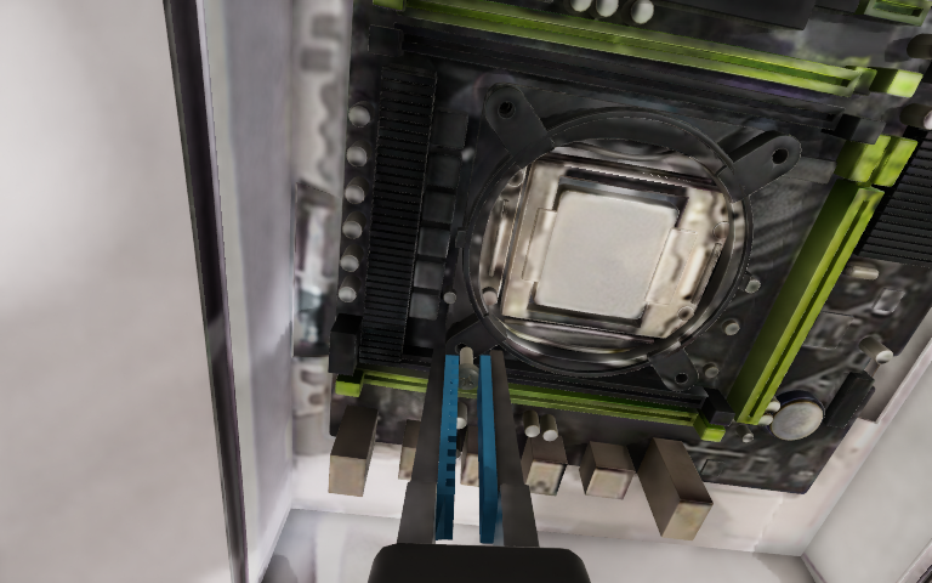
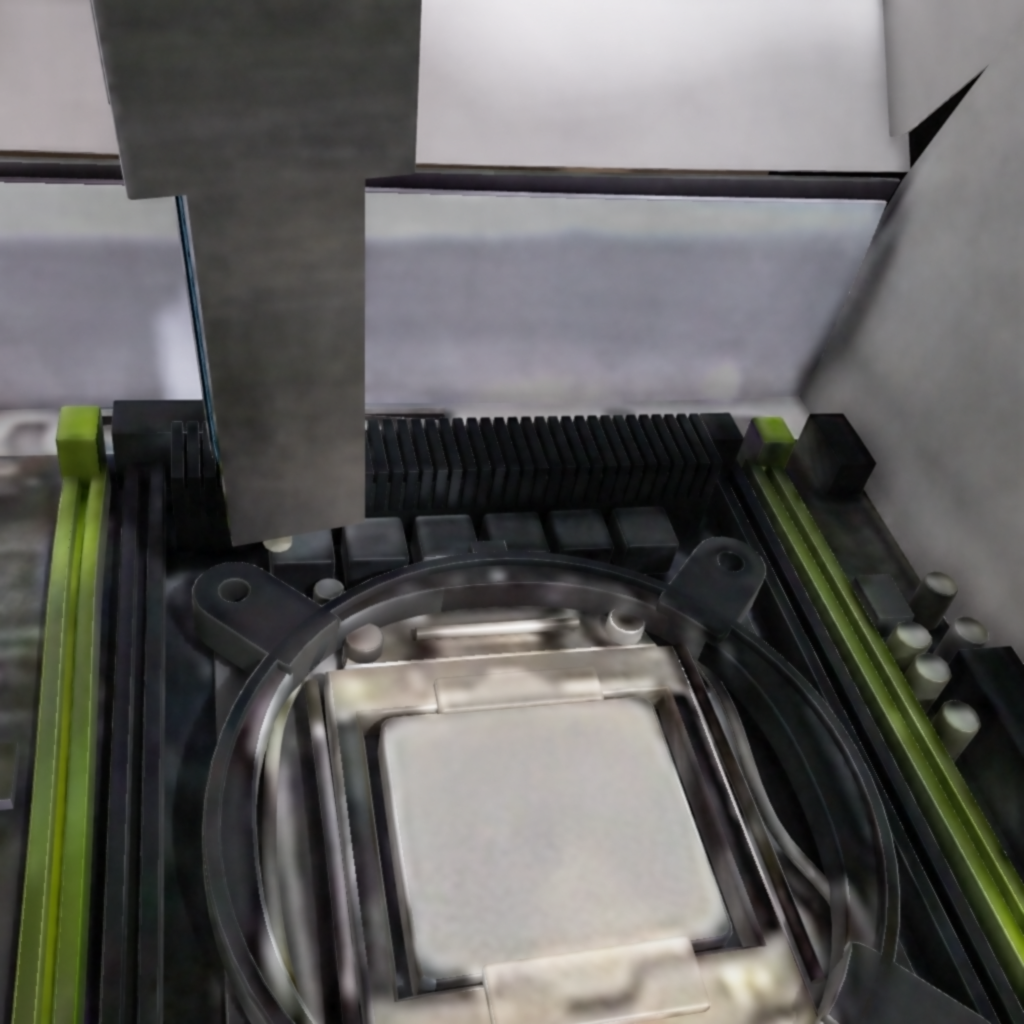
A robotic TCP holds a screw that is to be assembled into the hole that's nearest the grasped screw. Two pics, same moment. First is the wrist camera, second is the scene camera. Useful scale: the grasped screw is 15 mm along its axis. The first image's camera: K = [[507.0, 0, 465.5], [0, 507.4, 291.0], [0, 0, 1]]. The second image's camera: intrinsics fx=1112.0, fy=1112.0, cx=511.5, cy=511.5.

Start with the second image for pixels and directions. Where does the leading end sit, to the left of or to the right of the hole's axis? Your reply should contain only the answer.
Right
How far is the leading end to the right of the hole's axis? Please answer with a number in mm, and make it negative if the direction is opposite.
6.0
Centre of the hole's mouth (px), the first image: (461, 349)
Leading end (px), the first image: (466, 351)
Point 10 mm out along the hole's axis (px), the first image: (461, 366)
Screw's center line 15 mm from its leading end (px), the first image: (466, 380)
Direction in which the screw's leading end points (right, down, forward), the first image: [-0.01, -0.46, 0.89]
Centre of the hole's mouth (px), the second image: (234, 590)
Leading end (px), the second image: (277, 543)
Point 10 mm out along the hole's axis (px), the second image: (233, 542)
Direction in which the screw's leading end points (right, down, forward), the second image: [-0.16, 0.71, 0.69]
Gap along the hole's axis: 10.0 mm
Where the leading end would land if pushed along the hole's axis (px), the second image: (276, 591)
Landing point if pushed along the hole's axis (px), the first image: (466, 334)
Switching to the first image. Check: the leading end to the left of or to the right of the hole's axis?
Right
